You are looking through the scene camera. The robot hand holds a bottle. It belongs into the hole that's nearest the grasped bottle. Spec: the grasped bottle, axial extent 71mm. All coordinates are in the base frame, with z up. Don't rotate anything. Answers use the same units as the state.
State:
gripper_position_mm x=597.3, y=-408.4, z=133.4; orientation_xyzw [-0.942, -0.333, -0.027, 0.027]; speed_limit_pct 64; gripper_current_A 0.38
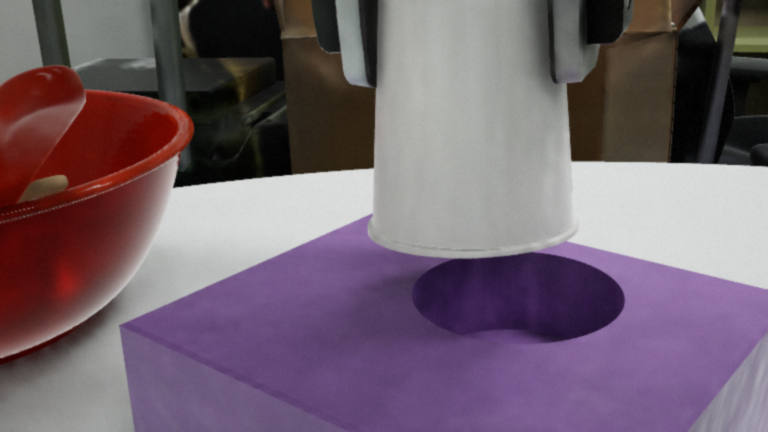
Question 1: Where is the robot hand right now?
x=597.3, y=-408.4, z=133.4
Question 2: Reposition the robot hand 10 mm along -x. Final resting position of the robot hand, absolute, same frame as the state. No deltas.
x=587.3, y=-408.4, z=133.4
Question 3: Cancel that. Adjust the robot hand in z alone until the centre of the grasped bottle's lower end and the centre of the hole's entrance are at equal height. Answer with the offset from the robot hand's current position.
x=0.0, y=0.0, z=-15.2
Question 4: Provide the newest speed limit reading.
64%
